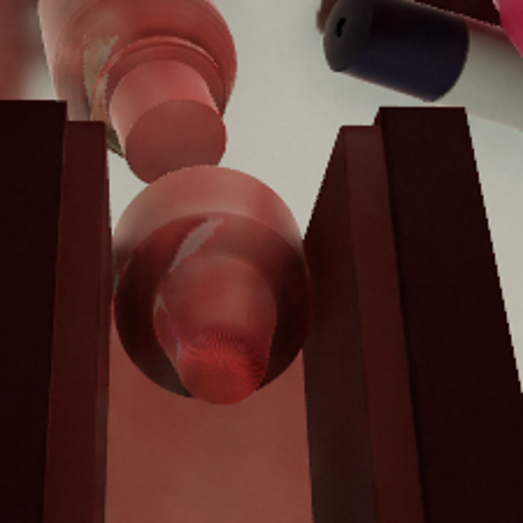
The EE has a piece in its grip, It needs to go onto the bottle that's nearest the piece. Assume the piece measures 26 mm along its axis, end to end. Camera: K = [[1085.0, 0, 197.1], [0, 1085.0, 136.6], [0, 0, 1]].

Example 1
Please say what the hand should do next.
Swing the piece's tail end 4.0° right and 20.0° away from the camera, pivoting on its leading end. Move the piece 0.0015 m right and 0.0048 m away from the camera. Then guide it straight on.
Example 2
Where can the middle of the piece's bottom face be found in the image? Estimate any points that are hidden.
(206, 257)
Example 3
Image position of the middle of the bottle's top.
(176, 145)
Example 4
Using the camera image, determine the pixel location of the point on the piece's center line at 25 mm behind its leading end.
(222, 365)
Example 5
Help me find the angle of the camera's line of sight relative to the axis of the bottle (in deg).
32.5°
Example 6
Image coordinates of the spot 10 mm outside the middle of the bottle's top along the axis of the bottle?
(194, 188)
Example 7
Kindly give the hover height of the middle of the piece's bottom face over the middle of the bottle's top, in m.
0.0285 m
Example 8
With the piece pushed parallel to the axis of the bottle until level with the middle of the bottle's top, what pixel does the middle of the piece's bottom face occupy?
(152, 118)
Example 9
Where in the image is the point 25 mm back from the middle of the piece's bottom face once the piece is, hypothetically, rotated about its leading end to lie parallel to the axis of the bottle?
(278, 444)
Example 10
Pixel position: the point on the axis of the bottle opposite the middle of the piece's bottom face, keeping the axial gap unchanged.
(234, 286)
